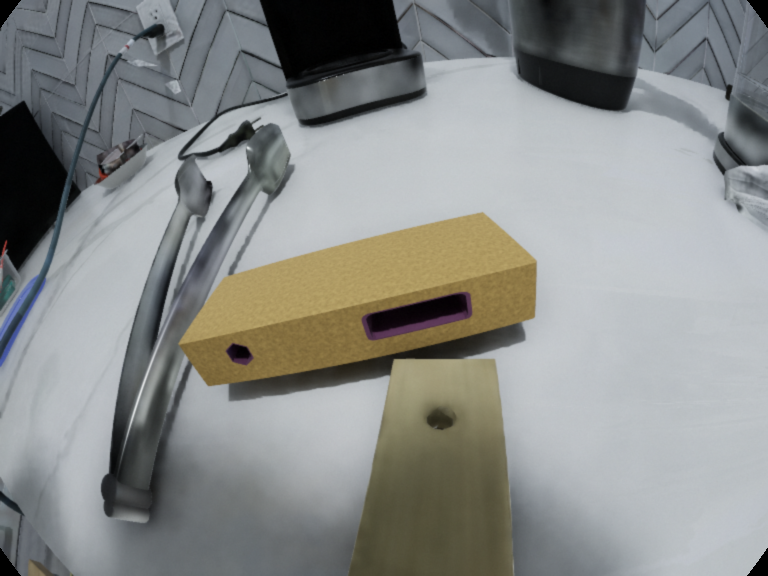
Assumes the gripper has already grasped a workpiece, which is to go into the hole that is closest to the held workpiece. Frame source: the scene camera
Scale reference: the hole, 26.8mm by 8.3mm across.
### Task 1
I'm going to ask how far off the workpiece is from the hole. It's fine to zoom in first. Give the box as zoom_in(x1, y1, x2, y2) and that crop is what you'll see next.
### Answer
zoom_in(150, 146, 580, 576)
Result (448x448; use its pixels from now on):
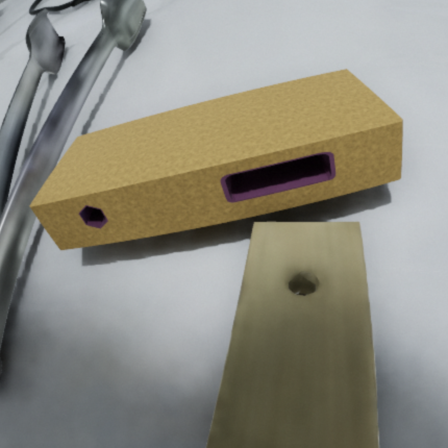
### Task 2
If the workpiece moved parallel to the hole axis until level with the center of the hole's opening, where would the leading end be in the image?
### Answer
(297, 197)
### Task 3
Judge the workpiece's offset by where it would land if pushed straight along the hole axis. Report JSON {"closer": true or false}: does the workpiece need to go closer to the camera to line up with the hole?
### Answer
{"closer": true}
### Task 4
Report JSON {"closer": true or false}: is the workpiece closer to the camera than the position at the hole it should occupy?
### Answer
{"closer": false}
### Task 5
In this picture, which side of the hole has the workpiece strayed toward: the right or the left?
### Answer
It has strayed toward the right.
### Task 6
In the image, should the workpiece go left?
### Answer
Yes
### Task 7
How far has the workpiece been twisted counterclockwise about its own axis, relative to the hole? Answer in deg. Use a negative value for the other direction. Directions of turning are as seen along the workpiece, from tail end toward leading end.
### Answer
-9
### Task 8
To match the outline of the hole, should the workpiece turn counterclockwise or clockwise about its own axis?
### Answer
counterclockwise
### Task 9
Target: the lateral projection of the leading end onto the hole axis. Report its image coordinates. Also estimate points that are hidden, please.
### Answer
(288, 210)
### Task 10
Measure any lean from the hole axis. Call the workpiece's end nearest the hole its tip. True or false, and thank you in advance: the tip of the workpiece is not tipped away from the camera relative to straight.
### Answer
False
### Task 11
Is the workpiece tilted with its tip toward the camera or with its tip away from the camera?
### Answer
It's tilted 10° with its tip away from the camera.
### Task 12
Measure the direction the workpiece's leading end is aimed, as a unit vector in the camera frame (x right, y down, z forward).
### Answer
[0.16, -0.39, 0.91]
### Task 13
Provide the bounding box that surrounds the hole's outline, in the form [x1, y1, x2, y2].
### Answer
[223, 151, 331, 201]
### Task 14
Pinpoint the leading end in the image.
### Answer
(307, 229)
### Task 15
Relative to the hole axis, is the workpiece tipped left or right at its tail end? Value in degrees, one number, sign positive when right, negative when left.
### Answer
-10
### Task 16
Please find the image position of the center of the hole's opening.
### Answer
(279, 177)
